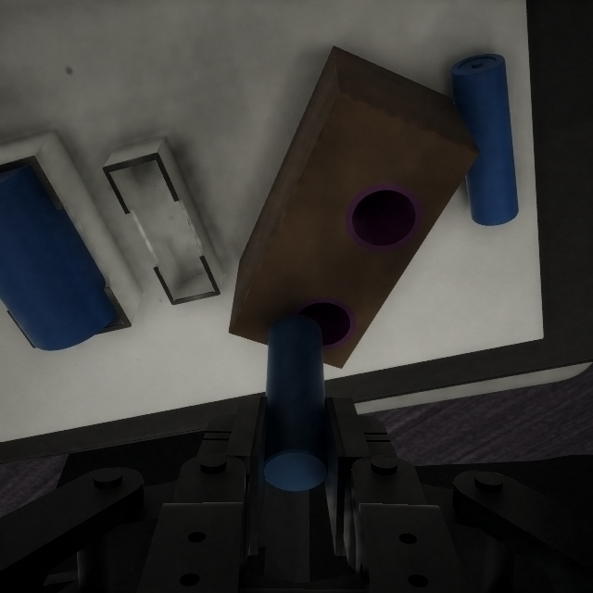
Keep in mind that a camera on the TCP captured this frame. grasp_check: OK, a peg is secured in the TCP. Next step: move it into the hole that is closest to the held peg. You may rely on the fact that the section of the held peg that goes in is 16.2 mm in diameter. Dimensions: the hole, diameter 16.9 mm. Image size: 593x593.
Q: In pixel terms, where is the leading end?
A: (295, 333)

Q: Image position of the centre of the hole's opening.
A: (322, 324)

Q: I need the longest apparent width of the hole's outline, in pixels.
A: 56 px

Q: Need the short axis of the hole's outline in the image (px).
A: 43 px

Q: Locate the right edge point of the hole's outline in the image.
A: (350, 324)

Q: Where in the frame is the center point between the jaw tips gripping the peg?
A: (295, 443)

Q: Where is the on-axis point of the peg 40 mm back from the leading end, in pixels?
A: (295, 438)

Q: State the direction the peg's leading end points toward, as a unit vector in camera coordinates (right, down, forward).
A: [-0.01, -0.61, 0.79]

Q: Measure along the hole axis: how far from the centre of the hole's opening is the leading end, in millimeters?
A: 2.0 mm

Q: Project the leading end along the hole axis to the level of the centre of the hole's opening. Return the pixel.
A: (295, 329)

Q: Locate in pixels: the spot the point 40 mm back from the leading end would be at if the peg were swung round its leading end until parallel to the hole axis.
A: (293, 437)

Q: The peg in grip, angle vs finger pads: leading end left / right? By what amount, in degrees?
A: 0°

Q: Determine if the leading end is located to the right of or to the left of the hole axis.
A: Left

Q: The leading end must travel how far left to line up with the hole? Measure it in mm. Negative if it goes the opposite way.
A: -8.3

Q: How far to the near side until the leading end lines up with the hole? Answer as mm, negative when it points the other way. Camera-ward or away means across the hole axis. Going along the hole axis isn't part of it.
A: 1.7

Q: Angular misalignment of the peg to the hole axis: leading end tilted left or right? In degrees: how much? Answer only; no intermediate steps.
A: Left, 1°
